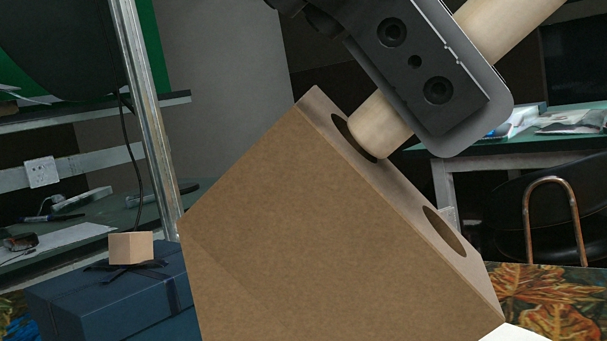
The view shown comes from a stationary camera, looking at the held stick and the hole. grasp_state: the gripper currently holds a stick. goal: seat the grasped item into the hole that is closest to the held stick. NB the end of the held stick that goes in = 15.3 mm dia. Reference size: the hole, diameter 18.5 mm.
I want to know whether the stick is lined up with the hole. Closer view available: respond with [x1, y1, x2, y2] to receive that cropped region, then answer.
[300, 10, 500, 210]
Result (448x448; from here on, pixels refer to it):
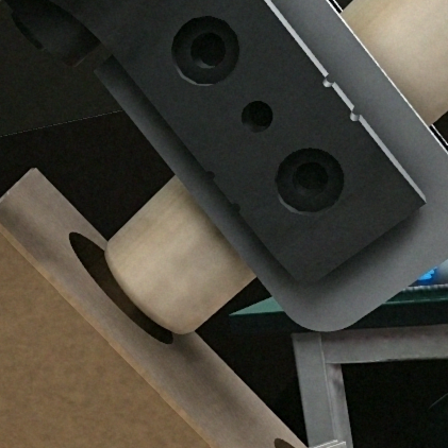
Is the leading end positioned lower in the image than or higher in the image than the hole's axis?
lower
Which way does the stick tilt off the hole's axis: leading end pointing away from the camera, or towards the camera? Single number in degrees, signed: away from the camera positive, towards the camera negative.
6
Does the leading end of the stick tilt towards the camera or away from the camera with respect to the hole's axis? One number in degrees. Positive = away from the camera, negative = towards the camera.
6
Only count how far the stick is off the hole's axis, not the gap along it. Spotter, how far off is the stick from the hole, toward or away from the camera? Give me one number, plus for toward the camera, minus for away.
+1.9 mm
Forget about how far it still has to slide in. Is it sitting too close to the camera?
Yes
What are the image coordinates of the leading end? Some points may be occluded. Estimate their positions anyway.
(143, 292)
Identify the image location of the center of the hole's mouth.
(121, 287)
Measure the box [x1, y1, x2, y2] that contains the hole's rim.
[68, 232, 173, 344]
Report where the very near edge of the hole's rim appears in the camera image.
(109, 297)
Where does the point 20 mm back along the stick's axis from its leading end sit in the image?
(268, 177)
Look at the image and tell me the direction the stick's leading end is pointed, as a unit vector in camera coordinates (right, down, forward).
[-0.66, 0.63, 0.40]
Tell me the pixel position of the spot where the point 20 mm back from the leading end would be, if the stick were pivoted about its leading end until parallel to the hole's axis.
(270, 177)
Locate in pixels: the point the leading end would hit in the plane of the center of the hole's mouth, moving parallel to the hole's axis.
(131, 303)
